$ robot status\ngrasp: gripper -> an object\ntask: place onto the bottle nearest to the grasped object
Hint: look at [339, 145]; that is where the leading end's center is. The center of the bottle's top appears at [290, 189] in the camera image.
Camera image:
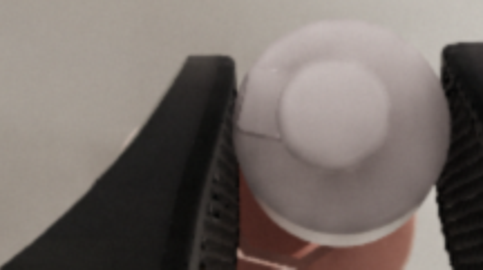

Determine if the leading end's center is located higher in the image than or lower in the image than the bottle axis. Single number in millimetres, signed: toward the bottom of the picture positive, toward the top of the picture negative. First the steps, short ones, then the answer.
Leading end at [339, 145], bottle at [290, 189]
Gap along the axis ≈ 6.0 mm
Pushed straight on, it lands at [331, 150]
Its miss has a component of 39.8 px toward the top of the picture
Scale that way ≈ 7.65 px/mm
Offset = 39.8 / 7.65 = 5.2 mm
=> -5.2
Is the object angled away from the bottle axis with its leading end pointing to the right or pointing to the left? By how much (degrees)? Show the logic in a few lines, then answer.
Leading end at [339, 145]
10 mm back along its center line: [340, 128]
If it were straight, that would be at [355, 135]
The difference has a component of 14.0 px to the left
At about 8.25 px/mm, that's 14.0 / 8.25 = 1.7 mm
Its back end leans asin(1.7 / 10) = 10° that way, so its leading end points to the right
=> 10 deg right
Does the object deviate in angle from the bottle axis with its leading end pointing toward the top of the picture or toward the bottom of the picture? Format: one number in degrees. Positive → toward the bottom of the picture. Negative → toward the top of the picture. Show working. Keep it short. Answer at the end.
Leading end at [339, 145]
10 mm back along its center line: [340, 128]
If it were straight, that would be at [355, 135]
The difference has a component of 7.3 px toward the top of the picture
At about 8.47 px/mm, that's 7.3 / 8.47 = 0.9 mm
Its back end leans asin(0.9 / 10) = 5° that way, so its leading end points toward the bottom of the picture
=> 5
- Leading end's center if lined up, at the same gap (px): [297, 186]
